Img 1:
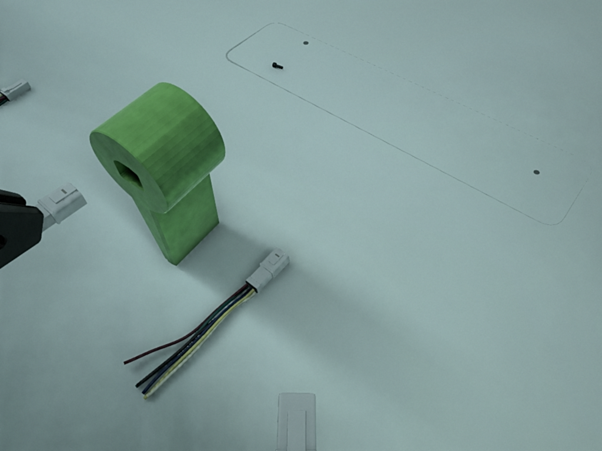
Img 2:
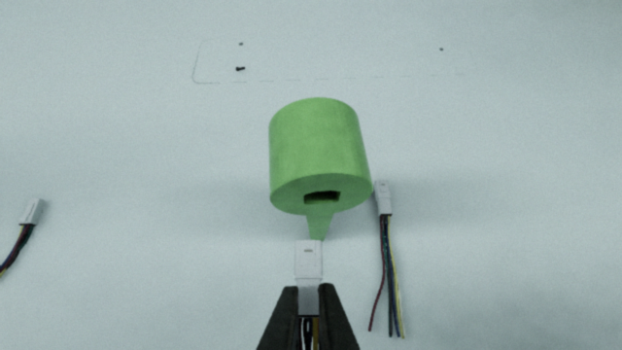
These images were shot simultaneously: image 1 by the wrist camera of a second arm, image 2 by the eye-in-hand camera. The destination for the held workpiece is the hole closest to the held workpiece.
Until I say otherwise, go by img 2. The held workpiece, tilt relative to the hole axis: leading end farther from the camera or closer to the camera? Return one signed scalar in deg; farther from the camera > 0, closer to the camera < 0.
+1

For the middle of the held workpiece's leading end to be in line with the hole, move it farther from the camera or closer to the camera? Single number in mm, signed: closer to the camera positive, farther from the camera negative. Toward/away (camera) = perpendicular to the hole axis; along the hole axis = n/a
-3.4

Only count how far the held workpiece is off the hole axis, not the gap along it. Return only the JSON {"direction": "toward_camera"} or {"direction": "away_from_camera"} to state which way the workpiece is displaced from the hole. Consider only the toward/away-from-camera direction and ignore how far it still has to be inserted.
{"direction": "toward_camera"}

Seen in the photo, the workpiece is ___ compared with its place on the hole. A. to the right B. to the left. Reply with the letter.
B

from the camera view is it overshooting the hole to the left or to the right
to the left

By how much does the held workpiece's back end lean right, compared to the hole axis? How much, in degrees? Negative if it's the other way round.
-7

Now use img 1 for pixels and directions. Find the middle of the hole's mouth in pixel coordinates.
(128, 174)

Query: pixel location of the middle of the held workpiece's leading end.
(77, 191)

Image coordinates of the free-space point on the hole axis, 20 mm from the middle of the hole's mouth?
(92, 204)

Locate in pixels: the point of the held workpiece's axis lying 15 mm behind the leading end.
(45, 212)

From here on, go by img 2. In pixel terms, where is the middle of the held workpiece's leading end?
(308, 242)

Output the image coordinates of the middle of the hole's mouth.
(321, 197)

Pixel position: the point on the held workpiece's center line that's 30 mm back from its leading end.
(305, 327)

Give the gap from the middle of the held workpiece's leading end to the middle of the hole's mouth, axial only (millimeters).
20.1 mm

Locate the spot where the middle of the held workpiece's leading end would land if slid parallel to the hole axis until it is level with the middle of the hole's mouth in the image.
(304, 196)

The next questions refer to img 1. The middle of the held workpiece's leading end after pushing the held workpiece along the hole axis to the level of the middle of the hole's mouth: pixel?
(114, 162)
